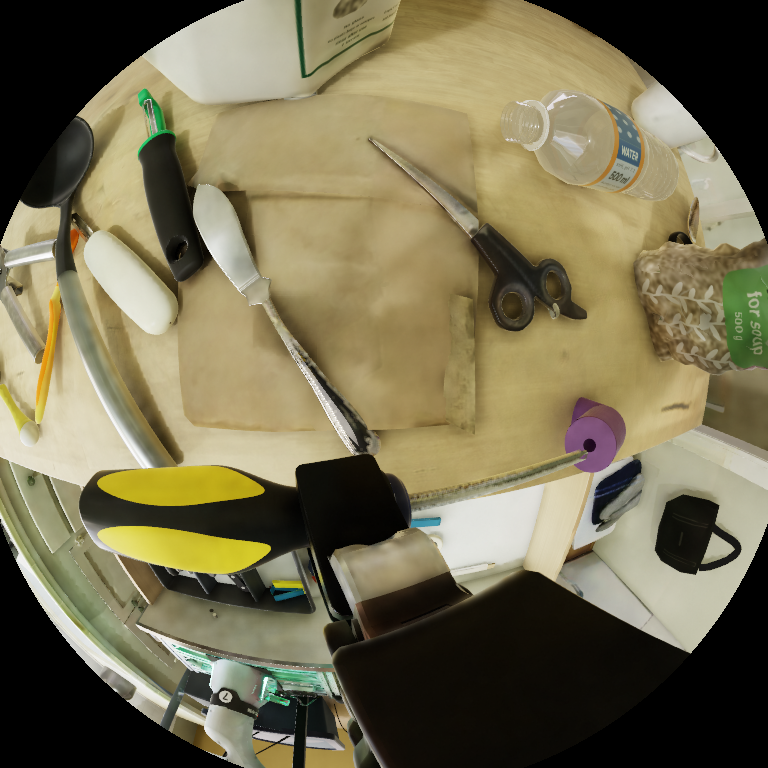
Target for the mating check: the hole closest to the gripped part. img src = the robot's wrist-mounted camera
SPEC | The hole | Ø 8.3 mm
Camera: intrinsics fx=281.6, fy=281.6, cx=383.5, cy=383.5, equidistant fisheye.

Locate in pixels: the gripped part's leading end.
(586, 452)
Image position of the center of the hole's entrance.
(589, 445)
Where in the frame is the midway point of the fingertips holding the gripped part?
(332, 494)
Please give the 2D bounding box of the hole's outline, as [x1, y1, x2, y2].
[583, 438, 595, 452]
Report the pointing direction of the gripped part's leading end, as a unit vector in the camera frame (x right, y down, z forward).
[0.94, -0.01, 0.34]
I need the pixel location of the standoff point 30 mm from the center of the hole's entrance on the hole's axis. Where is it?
(571, 464)
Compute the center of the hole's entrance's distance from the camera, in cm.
17.6 cm
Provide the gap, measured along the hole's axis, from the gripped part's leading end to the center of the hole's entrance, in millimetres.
19.5 mm
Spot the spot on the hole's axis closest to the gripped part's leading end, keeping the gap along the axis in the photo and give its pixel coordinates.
(578, 457)
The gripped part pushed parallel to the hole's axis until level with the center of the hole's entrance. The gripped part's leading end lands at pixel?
(596, 441)
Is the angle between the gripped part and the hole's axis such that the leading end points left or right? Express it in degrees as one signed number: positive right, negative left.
13
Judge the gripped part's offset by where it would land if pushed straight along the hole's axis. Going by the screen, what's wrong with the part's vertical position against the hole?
It's high
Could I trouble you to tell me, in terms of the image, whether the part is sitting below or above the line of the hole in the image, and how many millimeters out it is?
Above, 4.0 mm
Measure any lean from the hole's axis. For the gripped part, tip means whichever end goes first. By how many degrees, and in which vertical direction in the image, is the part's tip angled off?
5° down
